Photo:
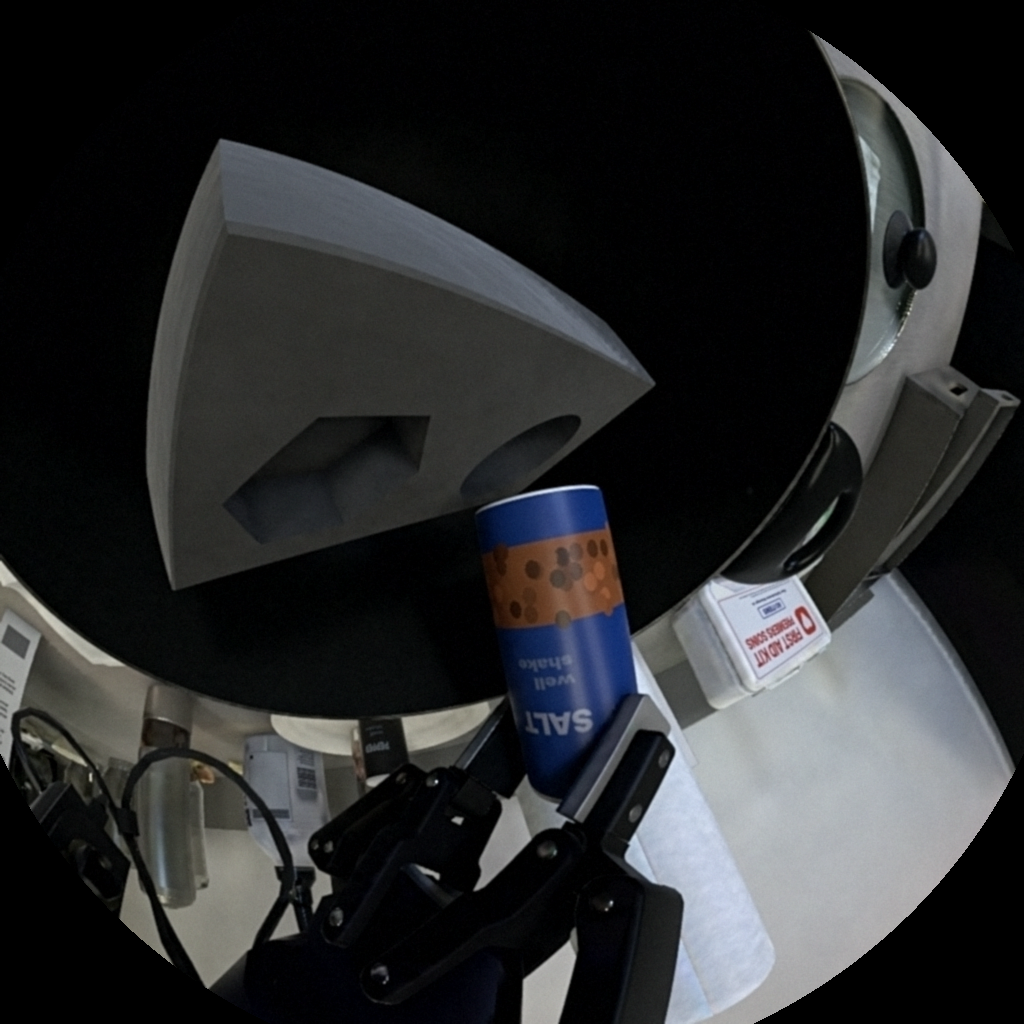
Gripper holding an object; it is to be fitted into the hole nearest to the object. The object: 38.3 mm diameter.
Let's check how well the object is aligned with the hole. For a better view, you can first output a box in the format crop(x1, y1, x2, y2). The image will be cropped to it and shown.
crop(300, 260, 890, 850)
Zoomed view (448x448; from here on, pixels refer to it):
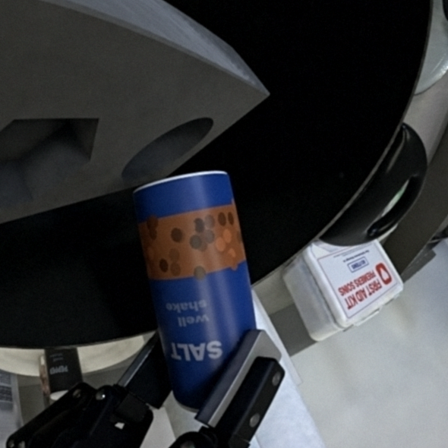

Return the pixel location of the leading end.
(180, 183)

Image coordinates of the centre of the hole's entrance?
(168, 150)

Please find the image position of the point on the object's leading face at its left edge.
(133, 193)

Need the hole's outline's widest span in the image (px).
108

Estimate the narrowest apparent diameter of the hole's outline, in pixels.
29

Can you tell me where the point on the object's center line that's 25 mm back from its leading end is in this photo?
(192, 246)

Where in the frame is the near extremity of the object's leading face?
(174, 175)

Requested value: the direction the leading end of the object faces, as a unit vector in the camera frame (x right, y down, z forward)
[-0.19, -0.97, 0.14]

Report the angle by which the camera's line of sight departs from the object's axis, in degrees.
81

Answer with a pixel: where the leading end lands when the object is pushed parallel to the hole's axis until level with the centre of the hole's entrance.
(161, 153)

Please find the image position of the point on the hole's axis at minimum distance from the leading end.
(187, 180)

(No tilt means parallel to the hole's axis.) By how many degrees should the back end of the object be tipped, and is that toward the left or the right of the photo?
20°, toward the right.

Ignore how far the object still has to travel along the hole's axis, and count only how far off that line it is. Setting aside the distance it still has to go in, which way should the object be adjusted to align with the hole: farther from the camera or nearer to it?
Farther

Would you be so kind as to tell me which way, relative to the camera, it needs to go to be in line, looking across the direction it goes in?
Away from the camera

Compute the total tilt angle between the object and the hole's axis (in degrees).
20
